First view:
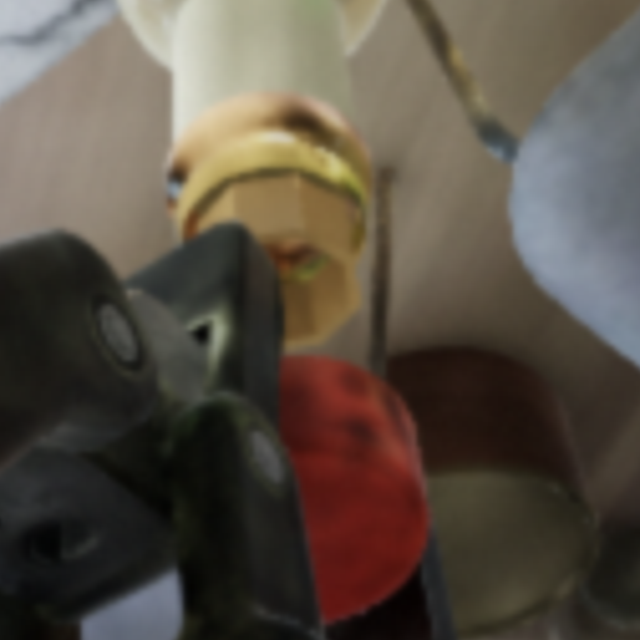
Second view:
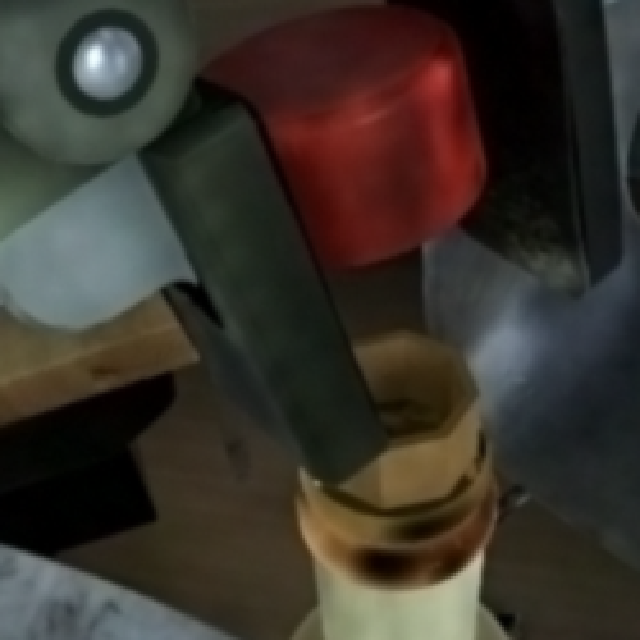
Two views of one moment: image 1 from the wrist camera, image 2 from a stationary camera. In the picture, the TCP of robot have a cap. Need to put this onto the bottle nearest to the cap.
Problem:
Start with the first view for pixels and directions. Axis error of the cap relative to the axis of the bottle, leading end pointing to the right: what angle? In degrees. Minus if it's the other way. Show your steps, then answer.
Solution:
Leading end at (294, 451)
10 mm back along its center line: (300, 517)
If it were straight, that would be at (302, 528)
The difference has a component of 0.7 px to the left
At about 10.46 px/mm, that's 0.7 / 10.46 = 0.1 mm
Its rear end leans asin(0.1 / 10) = 1° that way, so its leading end points to the right
So: 1

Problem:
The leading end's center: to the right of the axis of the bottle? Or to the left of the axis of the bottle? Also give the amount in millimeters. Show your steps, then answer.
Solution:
Leading end at (294, 451), bottle at (280, 292)
Gap along the axis ≈ 26.6 mm
Pushed straight on, it lands at (277, 279)
Its miss has a component of 1.7 px to the left
Scale that way ≈ 8.64 px/mm
Offset = 1.7 / 8.64 = 0.2 mm
So: left, 0.2 mm

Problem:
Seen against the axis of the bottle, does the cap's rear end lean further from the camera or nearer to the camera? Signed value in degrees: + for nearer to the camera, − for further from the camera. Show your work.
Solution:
If it were straight, the cap would be seen about 49° from end-on
It's seen about 39° from end-on
Its rear end leans 49 - 39 = 10° nearer to the camera, so its leading end points further from the camera
So: 10

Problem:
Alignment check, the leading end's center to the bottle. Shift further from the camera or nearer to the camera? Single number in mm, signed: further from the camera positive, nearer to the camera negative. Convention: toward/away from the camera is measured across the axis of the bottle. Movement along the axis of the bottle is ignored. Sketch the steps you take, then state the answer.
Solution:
The first view: leading end at (294, 451), bottle at (280, 292)
The second view: leading end at (355, 187), bottle at (393, 386)
Let g be the gap along the axis, d the offset away from the first view's camera, and s the offset to the right in the first view
s ≈ -0.2 mm
In the first view it looks 16.2 mm out along the axis: 0.67 g + 0.74 d = 16.2
In the second view it looks -2.1 mm across the axis (right is positive): 0.99 d - 0.13 s = -2.1
Solving: g = 26.6 mm, d = -2.1 mm
So: 2.1

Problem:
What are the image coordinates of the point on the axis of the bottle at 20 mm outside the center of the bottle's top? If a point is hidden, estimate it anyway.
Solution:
(293, 418)

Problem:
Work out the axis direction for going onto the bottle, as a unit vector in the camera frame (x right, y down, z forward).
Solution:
[-0.12, -0.56, 0.82]

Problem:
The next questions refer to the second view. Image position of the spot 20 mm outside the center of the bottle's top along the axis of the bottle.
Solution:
(382, 240)

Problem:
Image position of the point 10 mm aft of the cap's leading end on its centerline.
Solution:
(326, 94)

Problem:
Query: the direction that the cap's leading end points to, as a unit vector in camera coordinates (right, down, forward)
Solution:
[0.32, 0.64, 0.71]

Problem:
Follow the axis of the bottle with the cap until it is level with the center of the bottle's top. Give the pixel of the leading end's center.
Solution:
(374, 390)

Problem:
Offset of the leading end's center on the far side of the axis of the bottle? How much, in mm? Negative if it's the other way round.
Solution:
-0.4

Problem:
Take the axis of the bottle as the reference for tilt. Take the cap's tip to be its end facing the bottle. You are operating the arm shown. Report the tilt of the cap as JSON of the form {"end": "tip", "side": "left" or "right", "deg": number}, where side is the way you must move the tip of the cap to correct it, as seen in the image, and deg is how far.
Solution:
{"end": "tip", "side": "left", "deg": 9}

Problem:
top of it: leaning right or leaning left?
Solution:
left
